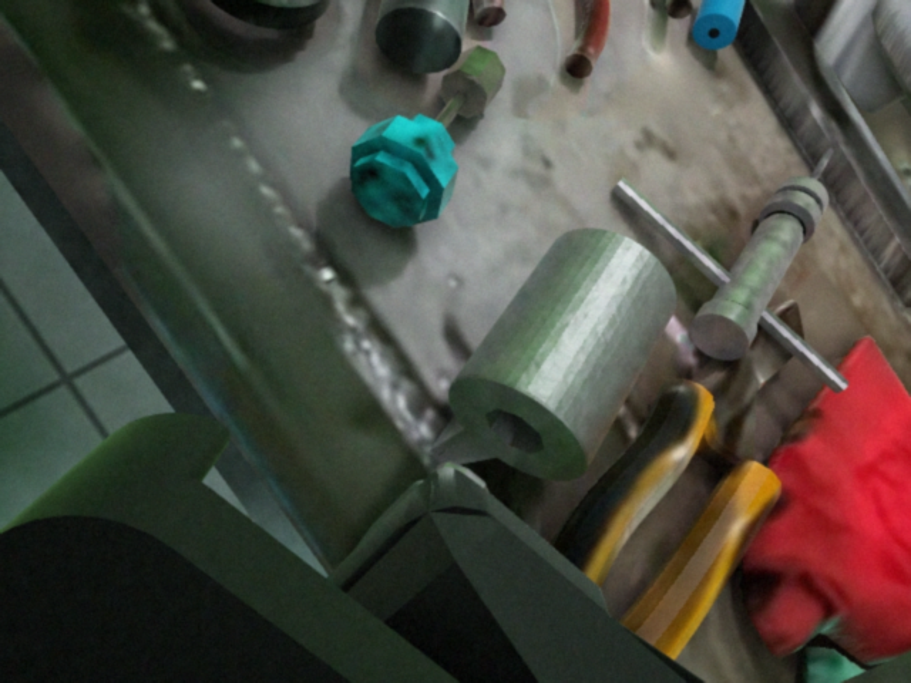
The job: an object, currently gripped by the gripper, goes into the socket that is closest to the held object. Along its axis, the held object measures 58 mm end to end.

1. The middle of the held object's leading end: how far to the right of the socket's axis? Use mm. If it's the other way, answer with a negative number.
-3.2
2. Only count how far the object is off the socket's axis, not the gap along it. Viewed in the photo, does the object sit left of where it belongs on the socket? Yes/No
Yes
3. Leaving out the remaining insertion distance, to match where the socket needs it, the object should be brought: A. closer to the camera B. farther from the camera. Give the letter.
B
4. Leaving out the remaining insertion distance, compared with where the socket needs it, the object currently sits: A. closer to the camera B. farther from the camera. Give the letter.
A
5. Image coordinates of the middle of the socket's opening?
(514, 431)
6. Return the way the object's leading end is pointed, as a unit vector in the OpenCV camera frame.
[0.52, -0.71, 0.47]
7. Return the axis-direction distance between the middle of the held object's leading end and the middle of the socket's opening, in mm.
16.9 mm
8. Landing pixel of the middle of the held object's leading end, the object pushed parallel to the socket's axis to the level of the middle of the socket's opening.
(506, 415)
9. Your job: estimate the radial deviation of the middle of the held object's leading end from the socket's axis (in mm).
5.4 mm
